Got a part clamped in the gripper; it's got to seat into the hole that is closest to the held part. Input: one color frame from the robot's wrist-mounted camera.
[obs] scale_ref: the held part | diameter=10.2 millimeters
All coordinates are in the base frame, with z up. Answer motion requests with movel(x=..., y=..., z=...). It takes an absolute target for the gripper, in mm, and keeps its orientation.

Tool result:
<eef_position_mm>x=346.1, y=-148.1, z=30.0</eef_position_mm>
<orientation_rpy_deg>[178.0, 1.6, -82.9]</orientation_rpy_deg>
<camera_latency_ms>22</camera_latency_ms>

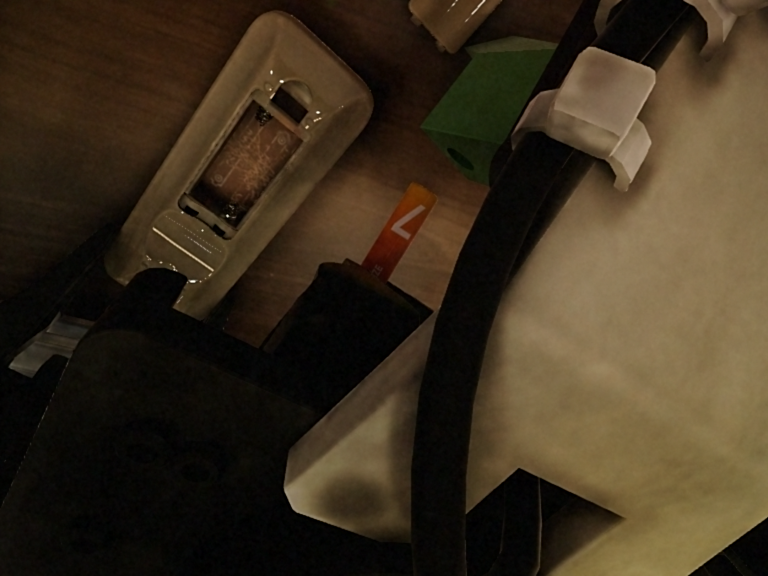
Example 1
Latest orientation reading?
[178.0, 1.6, -82.9]
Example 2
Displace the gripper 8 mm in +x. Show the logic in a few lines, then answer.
Now at x=346.1, y=-148.1, z=30.0
Move by x=8.0, y=0.0, z=0.0
x: 346.1 + 8.0 = 354.1
y: -148.1 + 0.0 = -148.1
z: 30.0 + 0.0 = 30.0
So: movel(x=354.1, y=-148.1, z=30.0)
